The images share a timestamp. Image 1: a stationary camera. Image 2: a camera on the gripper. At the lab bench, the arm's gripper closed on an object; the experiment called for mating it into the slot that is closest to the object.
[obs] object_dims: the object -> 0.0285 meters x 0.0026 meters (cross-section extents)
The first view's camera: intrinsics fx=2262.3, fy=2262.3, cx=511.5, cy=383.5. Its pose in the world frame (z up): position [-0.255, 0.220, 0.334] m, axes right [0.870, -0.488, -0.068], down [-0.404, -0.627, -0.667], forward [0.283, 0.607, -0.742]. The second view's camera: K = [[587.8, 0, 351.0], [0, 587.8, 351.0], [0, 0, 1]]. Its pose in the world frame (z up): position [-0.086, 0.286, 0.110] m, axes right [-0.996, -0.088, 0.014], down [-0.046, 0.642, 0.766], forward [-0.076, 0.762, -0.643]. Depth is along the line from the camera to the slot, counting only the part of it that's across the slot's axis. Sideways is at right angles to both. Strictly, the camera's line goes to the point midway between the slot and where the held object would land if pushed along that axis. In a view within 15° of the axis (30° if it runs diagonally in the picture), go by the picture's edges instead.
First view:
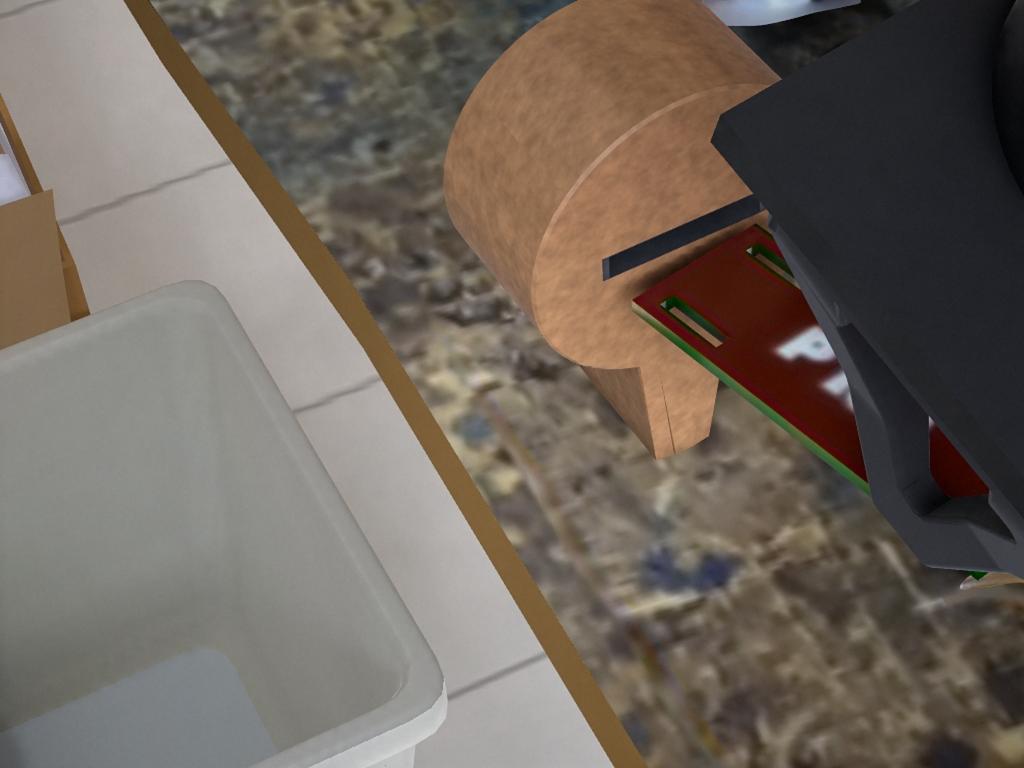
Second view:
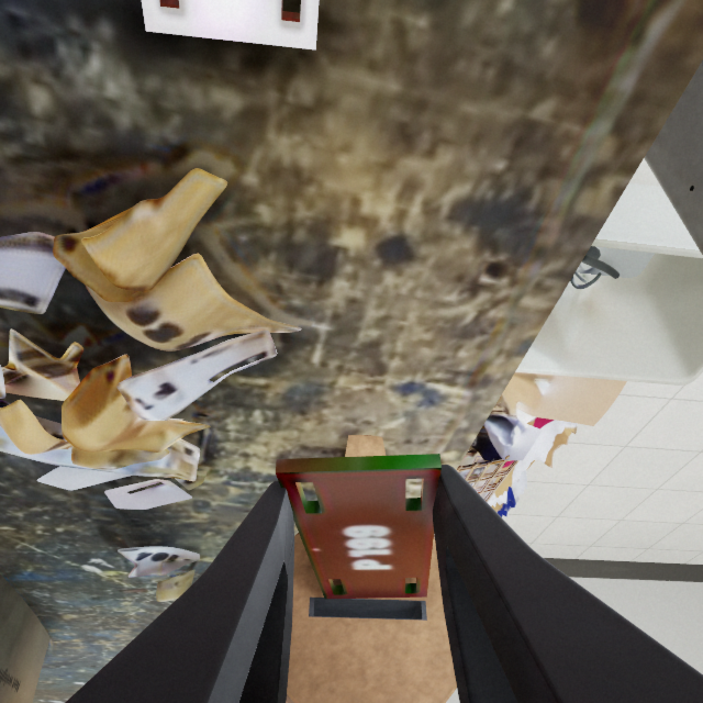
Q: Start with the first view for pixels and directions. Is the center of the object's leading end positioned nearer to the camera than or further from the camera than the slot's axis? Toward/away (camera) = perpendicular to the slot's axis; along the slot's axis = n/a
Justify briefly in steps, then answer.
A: The first view: leading end at (694, 266), slot at (685, 234)
The second view: leading end at (375, 593), slot at (368, 608)
Let g be the gap along the axis, d the offset away from the first view's camera, and s the offset to the right in the first view
s ≈ -2.6 mm
In the first view it looks 5.2 mm out along the axis: 0.79 g + 0.61 d = 5.2
In the second view it looks 0.5 mm across the axis (right is positive): -0.77 d - 0.64 s = 0.5
Solving: g = 5.4 mm, d = 1.5 mm
=> further
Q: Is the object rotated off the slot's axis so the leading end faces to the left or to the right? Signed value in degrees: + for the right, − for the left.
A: -9
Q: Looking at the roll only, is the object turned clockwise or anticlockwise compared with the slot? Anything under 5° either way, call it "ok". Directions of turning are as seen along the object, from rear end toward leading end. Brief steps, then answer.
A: Across its leading end, its midline runs from (631, 305) to (755, 228)
Matched to the slot, that would run from (631, 305) to (755, 228)
So it's rolled about 0°
=> ok
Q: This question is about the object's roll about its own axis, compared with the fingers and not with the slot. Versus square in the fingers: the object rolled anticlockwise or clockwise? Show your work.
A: Across its leading end, its midline runs from (631, 305) to (755, 228)
Square in the fingers, that would run from (632, 307) to (755, 226)
So it's rolled about 2° clockwise
=> clockwise
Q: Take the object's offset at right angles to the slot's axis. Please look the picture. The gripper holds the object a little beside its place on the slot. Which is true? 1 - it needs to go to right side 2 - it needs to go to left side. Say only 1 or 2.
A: 1
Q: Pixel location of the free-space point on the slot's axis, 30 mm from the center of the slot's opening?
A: (782, 340)
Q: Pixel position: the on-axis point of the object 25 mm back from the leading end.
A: (794, 340)
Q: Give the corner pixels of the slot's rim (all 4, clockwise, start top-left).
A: (609, 257), (760, 191), (759, 211), (609, 277)
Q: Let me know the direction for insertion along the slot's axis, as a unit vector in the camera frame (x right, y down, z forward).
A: [-0.49, -0.63, 0.61]
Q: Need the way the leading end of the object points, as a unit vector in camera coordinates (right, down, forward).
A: [-0.62, -0.52, 0.59]
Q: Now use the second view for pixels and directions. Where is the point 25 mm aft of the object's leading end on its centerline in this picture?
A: (371, 564)
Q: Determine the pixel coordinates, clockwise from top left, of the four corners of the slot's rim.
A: (314, 597), (421, 601), (422, 619), (313, 616)
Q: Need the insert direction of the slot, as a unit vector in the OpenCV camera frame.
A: [-0.09, 0.64, 0.76]
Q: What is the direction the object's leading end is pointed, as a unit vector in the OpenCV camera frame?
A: [0.07, 0.61, 0.79]
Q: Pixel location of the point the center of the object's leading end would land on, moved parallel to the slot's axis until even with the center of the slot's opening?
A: (373, 599)
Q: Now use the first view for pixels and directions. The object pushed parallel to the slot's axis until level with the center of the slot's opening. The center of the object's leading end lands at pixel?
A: (678, 248)
